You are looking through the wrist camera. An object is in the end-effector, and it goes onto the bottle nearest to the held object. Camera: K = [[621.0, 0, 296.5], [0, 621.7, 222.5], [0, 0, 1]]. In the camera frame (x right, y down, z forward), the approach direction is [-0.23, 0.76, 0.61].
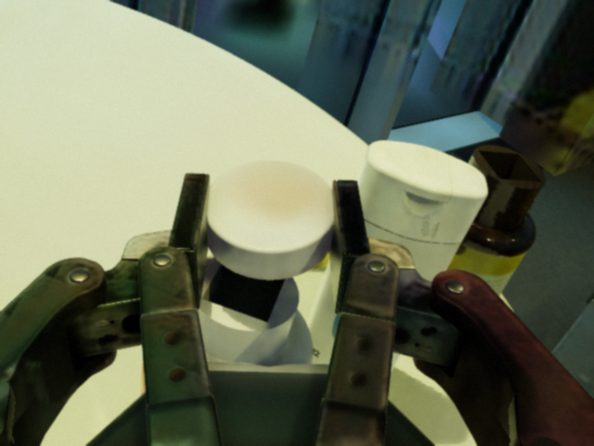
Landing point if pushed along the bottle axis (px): (259, 269)
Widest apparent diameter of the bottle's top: 111 px
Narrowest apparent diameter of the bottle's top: 78 px
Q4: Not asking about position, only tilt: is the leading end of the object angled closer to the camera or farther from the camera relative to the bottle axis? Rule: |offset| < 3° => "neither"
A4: Farther
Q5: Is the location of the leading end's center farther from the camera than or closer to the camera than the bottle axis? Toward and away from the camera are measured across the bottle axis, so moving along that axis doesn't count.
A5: Farther
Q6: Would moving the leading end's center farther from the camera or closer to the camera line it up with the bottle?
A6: Closer
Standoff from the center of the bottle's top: 16.9 mm
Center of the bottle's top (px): (245, 287)
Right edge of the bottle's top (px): (299, 301)
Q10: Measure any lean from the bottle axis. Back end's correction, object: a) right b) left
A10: a
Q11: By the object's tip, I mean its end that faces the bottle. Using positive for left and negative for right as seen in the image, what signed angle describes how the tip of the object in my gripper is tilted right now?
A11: -10°
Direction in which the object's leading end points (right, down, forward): [-0.04, 0.70, 0.71]
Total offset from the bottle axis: 10.1 mm
